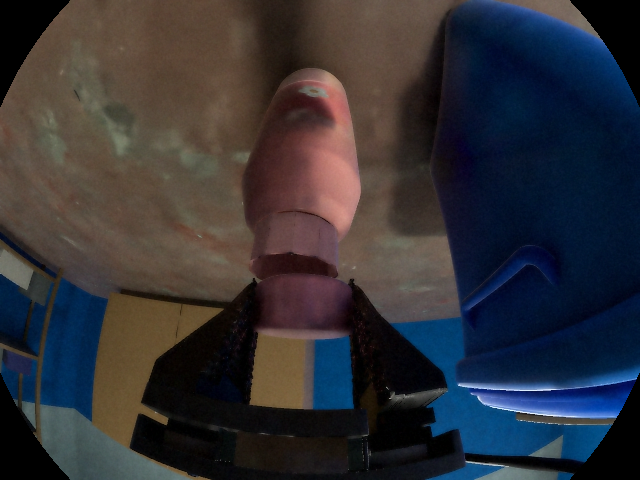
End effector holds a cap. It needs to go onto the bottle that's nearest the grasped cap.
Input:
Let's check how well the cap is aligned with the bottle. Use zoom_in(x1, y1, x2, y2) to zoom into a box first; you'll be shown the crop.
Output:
zoom_in(200, 200, 410, 410)
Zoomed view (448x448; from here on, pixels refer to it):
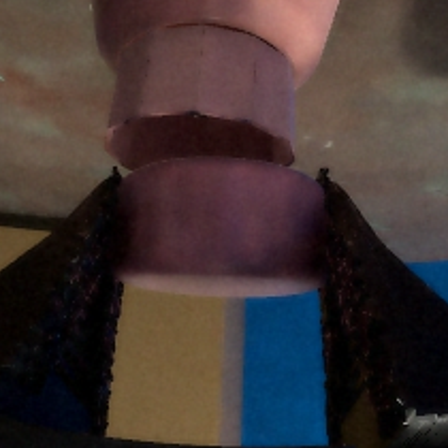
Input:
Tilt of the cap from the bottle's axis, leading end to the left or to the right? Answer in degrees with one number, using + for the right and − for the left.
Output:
-1
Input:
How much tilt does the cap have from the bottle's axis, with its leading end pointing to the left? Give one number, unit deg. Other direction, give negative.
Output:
+1
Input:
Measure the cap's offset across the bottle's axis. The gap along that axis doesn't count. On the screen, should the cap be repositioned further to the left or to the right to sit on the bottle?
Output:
It should be repositioned further to the left.
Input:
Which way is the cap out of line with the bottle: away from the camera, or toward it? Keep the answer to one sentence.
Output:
It is out of line away from the camera.
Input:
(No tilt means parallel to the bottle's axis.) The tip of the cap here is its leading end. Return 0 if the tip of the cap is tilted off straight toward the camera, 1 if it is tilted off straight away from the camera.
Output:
0
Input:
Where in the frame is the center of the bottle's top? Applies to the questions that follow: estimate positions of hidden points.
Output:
(198, 155)
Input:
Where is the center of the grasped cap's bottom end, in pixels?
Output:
(222, 190)
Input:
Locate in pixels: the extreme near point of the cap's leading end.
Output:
(227, 154)
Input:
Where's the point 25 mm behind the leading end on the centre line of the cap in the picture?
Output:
(219, 285)
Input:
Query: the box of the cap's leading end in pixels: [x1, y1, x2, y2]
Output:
[122, 153, 323, 215]
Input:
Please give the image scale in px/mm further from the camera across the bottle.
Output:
1.6
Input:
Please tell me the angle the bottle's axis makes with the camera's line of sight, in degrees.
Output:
67 degrees
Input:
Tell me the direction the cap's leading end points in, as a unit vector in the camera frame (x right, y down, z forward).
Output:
[0.01, -0.87, 0.49]
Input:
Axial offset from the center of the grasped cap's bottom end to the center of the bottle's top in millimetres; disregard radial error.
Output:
5.0 mm
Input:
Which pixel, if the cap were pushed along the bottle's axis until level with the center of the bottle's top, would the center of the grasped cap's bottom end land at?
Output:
(223, 172)
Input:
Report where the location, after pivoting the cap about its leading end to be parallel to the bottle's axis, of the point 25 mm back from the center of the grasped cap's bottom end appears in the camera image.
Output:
(217, 284)
